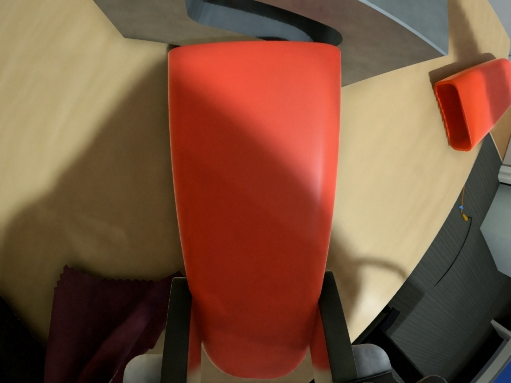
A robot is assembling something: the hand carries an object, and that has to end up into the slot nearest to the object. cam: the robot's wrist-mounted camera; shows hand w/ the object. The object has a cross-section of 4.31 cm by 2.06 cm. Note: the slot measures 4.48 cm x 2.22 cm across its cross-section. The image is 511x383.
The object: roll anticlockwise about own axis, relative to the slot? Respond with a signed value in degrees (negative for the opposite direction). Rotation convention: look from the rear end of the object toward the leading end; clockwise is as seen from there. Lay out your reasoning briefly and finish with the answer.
Across its leading end, its midline runs from (175, 57) to (335, 55)
Matched to the slot, that would run from (170, 53) to (329, 58)
So it's rolled about 13° anticlockwise
Final answer: +13
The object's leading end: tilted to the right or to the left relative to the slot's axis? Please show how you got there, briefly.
Leading end at (254, 52)
50 mm back along its center line: (254, 232)
If it were straight, that would be at (210, 235)
The difference has a component of 43.8 px to the right
At about 3.57 px/mm, that's 43.8 / 3.57 = 12.3 mm
Its rear end leans asin(12.3 / 50) = 14° that way, so its leading end points to the left
Final answer: Left
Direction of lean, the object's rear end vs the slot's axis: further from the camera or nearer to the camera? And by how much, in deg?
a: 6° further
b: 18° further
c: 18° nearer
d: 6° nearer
a
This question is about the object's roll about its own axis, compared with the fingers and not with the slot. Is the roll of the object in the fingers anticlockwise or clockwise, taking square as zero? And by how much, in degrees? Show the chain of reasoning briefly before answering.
Across its leading end, its midline runs from (175, 57) to (335, 55)
Square in the fingers, that would run from (172, 55) to (333, 57)
So it's rolled about 6° anticlockwise
Final answer: 6° anticlockwise
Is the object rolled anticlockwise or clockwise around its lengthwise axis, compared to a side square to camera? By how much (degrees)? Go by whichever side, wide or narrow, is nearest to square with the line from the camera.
3° anticlockwise
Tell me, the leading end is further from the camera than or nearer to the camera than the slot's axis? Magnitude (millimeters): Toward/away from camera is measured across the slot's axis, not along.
3.4 mm nearer
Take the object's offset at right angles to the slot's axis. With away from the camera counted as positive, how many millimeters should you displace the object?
3.4 mm
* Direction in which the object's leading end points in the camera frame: [0.00, -0.96, -0.28]
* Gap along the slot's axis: 11.1 mm
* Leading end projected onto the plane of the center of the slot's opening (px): (263, 17)
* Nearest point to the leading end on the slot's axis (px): (253, 56)
